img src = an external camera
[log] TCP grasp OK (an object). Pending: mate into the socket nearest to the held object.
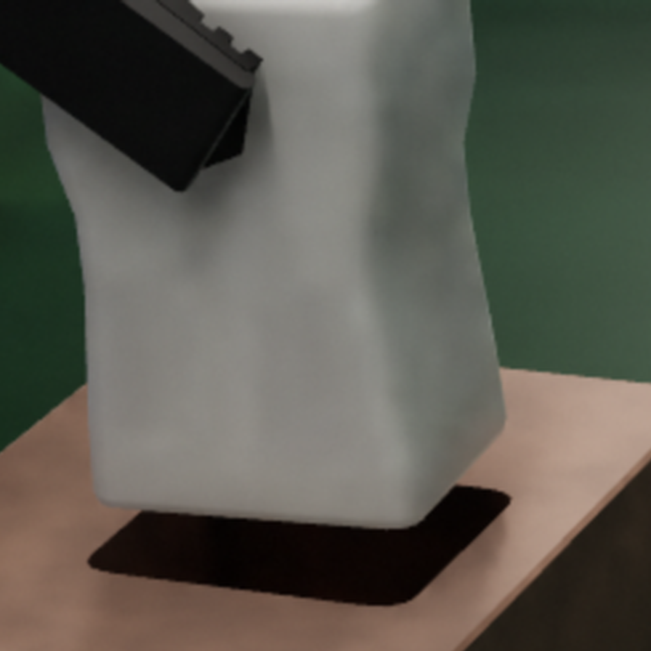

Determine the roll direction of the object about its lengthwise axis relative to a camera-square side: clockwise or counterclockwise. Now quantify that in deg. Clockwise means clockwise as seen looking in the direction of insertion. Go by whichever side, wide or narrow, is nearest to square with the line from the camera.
25 deg clockwise
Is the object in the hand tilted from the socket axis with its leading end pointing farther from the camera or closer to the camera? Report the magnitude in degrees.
1 deg closer
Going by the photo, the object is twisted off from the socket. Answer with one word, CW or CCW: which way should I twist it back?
CW
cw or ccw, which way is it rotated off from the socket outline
ccw
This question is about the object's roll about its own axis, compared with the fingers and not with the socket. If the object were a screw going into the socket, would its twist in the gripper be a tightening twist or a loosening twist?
It would be a loosening twist of 2 degrees.
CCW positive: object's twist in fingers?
+2°
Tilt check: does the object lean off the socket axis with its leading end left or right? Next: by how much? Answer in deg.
1 deg right
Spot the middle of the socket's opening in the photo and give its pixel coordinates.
[300, 530]
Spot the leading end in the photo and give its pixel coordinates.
[303, 469]
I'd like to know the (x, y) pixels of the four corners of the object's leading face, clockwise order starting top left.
[86, 512], [200, 405], [515, 427], [413, 537]
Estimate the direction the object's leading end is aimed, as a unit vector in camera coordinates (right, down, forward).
[0.08, 0.91, 0.41]
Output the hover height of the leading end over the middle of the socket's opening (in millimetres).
7.0
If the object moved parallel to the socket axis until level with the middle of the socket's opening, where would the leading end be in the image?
[308, 524]
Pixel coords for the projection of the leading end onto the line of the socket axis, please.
[295, 474]
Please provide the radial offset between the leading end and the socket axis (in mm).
1.7
